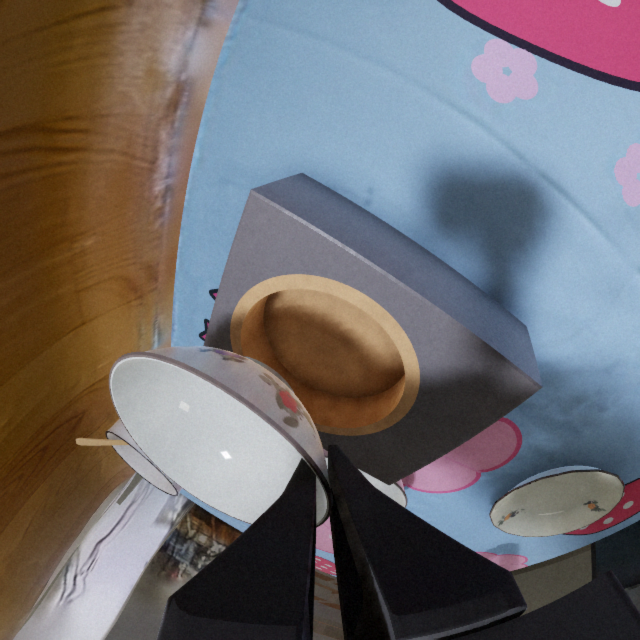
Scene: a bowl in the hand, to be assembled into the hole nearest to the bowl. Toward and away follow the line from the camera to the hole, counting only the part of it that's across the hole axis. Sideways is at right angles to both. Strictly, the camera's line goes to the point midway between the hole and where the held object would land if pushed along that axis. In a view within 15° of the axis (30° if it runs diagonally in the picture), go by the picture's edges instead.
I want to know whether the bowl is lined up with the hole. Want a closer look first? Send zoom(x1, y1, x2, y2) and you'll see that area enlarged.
zoom(80, 240, 440, 600)
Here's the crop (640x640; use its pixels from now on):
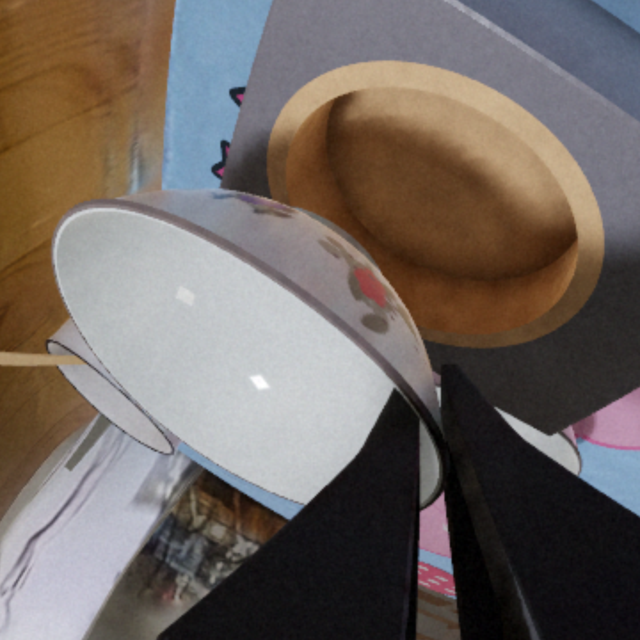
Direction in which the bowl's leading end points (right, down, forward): [0.32, -0.48, 0.81]
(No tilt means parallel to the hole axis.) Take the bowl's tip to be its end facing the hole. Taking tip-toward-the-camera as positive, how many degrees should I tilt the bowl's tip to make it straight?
3 degrees
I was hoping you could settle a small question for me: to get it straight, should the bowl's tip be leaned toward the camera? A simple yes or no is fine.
Yes
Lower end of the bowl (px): [309, 275]
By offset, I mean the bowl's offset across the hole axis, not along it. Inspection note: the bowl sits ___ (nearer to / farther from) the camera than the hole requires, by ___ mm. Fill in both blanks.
Farther from, 8.2 mm
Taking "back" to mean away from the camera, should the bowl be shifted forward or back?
forward
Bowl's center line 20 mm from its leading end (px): [265, 336]
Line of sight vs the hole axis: 47°
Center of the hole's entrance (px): [420, 229]
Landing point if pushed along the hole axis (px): [355, 212]
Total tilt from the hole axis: 3°
